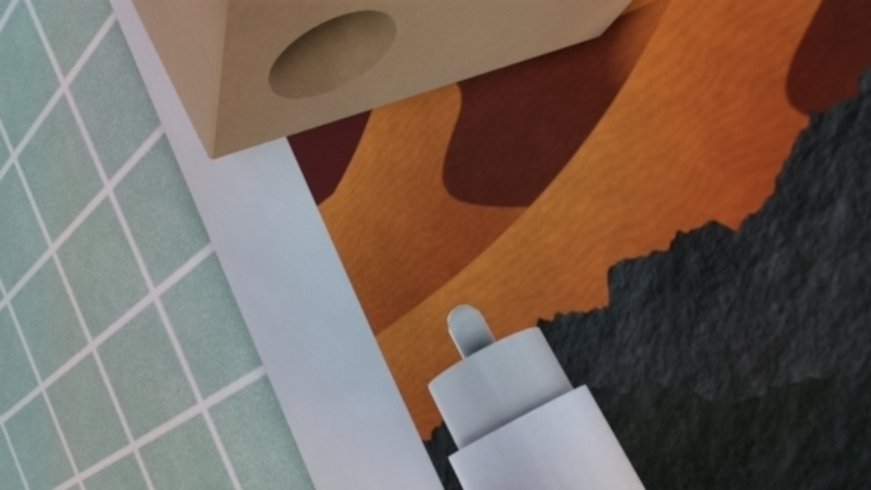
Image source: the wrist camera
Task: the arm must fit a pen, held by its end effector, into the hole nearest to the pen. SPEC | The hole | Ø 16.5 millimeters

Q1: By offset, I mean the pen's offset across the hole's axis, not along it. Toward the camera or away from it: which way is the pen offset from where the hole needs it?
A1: Toward
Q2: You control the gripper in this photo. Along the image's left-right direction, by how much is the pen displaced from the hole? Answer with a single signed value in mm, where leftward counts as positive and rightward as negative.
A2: +1.1 mm
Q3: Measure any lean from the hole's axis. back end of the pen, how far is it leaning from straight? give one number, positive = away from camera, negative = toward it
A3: -9°
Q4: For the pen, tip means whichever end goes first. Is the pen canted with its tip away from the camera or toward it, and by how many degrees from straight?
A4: Tip away from the camera, 9°
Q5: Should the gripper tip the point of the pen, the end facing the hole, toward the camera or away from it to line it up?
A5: Toward the camera
